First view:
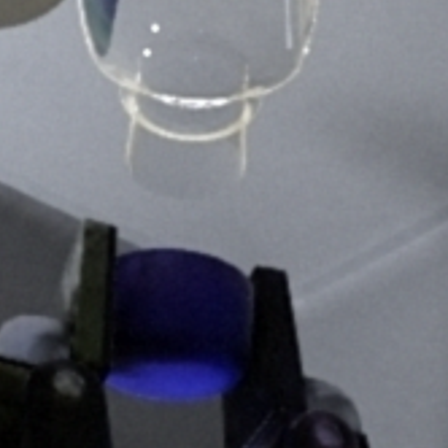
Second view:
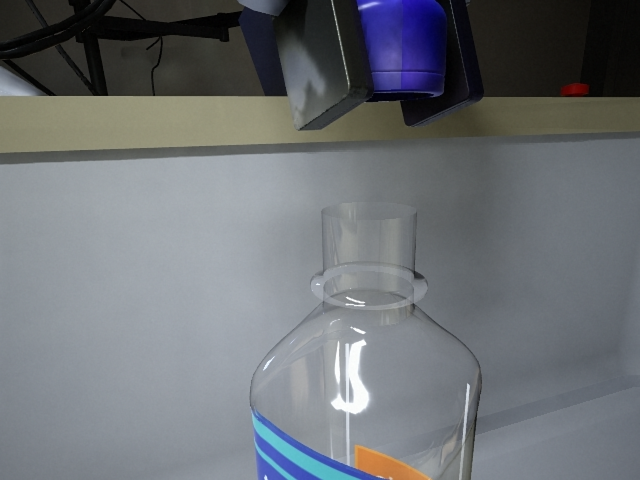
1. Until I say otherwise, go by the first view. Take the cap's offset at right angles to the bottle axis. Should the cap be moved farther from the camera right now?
No
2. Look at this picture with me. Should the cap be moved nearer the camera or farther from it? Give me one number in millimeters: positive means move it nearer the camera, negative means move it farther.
+2.5 mm
